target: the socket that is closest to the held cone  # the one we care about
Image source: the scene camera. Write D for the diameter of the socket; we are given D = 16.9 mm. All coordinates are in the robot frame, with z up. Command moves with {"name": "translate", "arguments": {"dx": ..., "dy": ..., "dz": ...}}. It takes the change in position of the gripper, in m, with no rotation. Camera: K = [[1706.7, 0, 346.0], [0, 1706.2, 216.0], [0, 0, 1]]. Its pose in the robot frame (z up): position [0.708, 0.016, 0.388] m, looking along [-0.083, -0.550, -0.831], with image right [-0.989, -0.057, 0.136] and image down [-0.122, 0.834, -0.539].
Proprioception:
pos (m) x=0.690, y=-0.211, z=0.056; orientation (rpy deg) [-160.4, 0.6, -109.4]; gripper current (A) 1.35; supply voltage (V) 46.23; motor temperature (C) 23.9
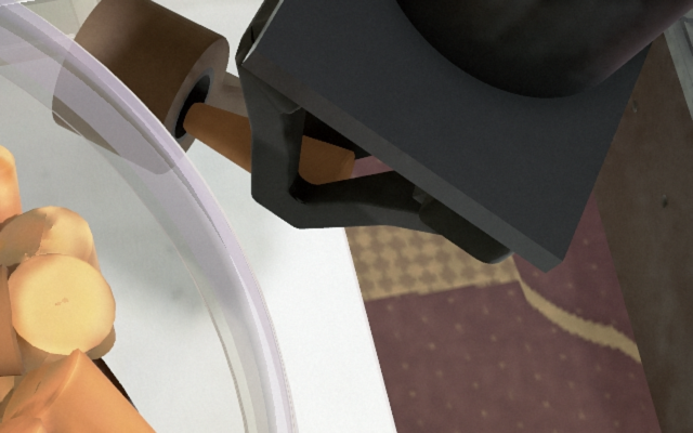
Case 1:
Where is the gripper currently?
x=0.690, y=-0.211, z=0.056
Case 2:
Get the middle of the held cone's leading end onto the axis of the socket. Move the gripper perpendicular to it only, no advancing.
{"name": "translate", "arguments": {"dx": -0.002, "dy": -0.005, "dz": -0.005}}
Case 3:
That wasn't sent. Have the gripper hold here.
{"name": "translate", "arguments": {"dx": 0.000, "dy": 0.000, "dz": 0.000}}
